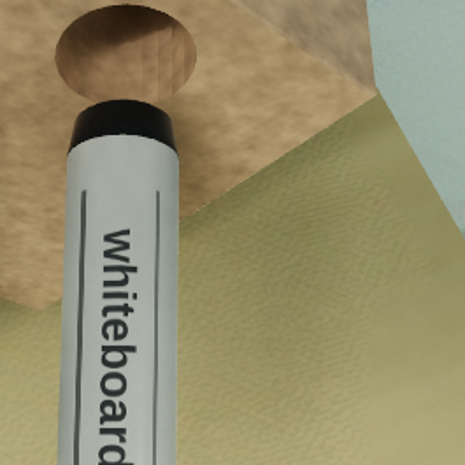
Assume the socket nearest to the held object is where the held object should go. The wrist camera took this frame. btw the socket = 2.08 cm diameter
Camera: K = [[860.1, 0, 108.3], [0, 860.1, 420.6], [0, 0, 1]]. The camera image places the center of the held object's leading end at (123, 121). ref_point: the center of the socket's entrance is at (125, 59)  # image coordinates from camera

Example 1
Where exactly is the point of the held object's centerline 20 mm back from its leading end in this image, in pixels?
(120, 251)
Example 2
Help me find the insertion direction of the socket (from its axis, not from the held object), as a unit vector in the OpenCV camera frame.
[0.01, -0.94, 0.33]
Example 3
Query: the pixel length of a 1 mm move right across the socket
6.8
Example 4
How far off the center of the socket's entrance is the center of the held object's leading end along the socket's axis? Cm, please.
0.94 cm
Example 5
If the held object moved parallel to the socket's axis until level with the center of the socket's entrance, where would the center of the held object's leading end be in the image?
(124, 68)
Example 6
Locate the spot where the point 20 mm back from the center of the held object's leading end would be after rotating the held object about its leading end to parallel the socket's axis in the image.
(122, 240)
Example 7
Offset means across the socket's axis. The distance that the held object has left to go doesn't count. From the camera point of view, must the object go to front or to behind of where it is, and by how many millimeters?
To front, 1.8 mm
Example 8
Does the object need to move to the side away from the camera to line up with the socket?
No
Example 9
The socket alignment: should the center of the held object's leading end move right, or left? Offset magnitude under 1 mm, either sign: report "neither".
neither
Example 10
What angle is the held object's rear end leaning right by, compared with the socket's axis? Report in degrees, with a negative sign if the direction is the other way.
-1
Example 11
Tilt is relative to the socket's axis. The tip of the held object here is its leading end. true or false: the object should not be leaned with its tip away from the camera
false
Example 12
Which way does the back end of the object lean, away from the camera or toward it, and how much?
Away from the camera, 9 degrees.
